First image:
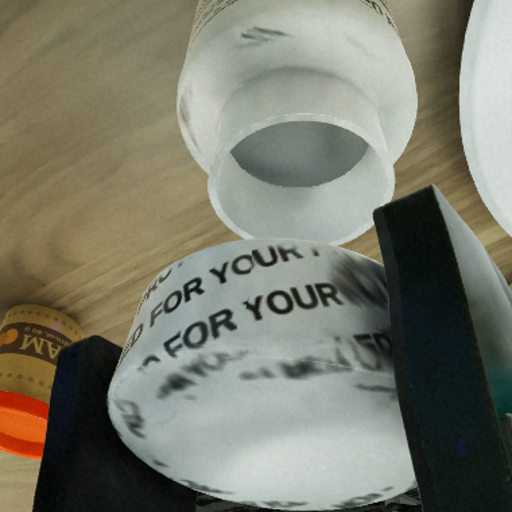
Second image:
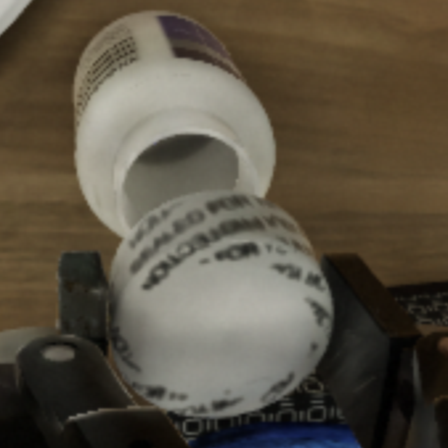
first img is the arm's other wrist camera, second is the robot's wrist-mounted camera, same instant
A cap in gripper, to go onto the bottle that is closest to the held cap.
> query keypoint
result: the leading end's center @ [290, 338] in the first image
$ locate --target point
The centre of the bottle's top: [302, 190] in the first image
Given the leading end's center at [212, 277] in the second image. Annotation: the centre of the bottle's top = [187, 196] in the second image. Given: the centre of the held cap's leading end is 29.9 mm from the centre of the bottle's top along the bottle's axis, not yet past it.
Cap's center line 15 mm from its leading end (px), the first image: [281, 438]
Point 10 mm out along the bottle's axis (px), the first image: [304, 234]
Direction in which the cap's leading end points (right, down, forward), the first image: [0.06, -0.52, 0.85]
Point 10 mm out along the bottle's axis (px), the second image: [193, 216]
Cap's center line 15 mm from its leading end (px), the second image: [225, 328]
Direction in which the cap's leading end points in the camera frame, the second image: [-0.01, -0.54, 0.84]
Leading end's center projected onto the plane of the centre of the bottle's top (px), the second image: [192, 210]
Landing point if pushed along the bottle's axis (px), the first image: [286, 181]
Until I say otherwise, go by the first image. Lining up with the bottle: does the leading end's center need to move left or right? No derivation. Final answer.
Right
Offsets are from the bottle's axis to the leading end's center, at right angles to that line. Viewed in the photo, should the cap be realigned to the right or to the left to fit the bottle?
Right
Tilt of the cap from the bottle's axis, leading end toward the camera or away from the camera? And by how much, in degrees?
Away, 6°
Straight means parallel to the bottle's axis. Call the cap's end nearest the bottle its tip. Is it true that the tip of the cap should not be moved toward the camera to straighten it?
No
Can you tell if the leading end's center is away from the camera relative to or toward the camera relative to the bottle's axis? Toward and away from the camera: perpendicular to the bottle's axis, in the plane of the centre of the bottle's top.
Toward
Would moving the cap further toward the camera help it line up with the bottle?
No
